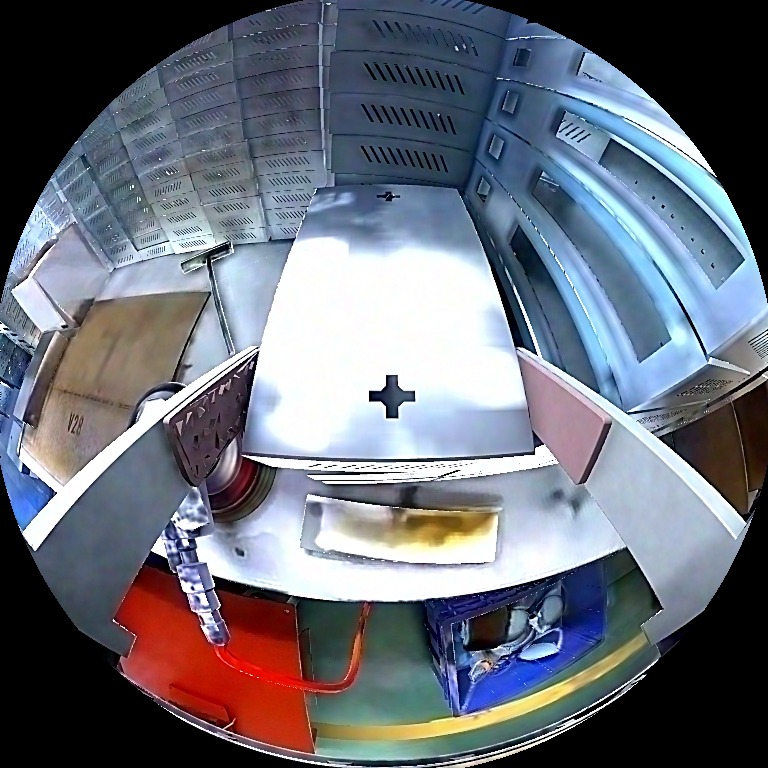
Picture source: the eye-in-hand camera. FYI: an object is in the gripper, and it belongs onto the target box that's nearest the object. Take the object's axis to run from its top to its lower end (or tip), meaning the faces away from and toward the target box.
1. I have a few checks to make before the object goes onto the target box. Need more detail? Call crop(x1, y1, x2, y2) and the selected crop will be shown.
crop(240, 230, 650, 640)
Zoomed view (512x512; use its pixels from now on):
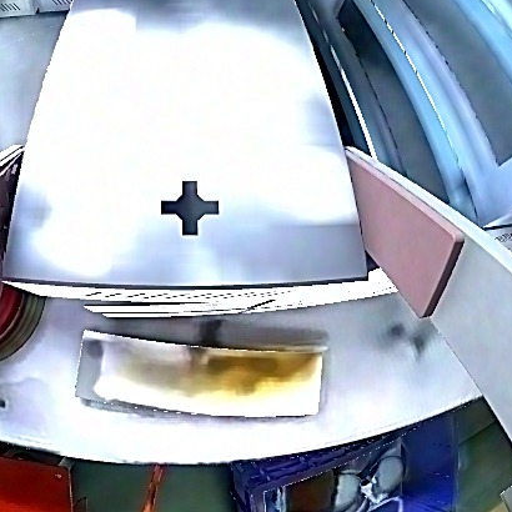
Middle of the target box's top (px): [174, 148]
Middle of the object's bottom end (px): [184, 89]
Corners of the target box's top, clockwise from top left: [100, 49], [234, 51], [280, 296], [82, 307]
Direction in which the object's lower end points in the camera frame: [0.00, 0.41, 0.91]
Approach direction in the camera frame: [-0.09, 0.42, 0.90]
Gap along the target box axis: 52.9 mm
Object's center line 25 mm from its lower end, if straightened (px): [191, 42]
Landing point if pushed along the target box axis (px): [173, 156]
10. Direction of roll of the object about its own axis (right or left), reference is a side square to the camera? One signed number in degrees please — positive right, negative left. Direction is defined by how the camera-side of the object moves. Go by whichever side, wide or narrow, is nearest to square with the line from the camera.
1
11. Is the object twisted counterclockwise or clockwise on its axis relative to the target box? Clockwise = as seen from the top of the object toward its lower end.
Clockwise
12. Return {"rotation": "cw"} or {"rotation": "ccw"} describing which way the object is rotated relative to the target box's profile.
{"rotation": "cw"}
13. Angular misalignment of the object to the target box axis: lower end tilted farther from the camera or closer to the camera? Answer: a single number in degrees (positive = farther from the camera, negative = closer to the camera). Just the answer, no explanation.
1
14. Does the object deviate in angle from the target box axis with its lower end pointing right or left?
Right
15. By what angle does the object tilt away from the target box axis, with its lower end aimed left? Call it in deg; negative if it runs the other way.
-5
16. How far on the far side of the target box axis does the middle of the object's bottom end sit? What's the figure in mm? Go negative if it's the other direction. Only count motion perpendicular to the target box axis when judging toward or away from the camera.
-4.6
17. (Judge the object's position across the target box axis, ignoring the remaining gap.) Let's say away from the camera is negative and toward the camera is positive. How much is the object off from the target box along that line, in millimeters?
+4.6 mm
